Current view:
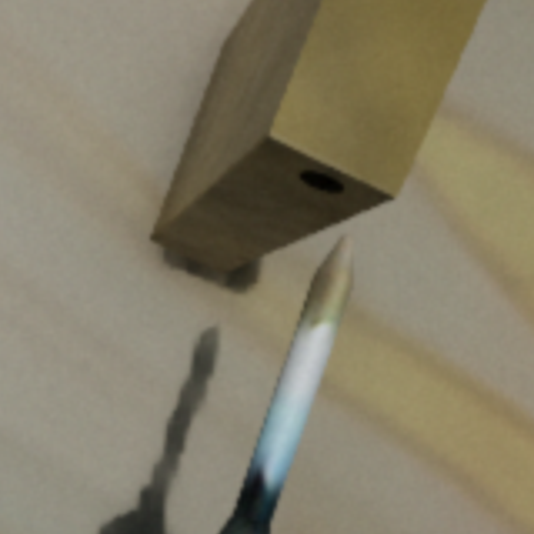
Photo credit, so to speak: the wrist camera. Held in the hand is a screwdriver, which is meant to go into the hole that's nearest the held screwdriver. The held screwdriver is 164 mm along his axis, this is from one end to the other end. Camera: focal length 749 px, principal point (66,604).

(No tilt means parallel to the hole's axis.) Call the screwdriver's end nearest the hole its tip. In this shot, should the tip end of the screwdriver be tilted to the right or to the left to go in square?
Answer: It should be tilted to the right.
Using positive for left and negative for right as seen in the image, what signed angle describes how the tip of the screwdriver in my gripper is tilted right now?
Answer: 6.1°
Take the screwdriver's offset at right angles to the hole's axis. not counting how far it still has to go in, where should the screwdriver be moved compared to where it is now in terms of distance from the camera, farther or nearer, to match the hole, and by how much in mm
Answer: farther, 8 mm
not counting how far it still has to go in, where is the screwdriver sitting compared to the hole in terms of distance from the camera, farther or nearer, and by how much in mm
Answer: nearer, 8 mm
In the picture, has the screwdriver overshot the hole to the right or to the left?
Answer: It has overshot to the right.
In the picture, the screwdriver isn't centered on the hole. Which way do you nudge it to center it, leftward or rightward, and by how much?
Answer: Leftward, 6 mm
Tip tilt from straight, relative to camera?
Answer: 7.7° away from the camera.
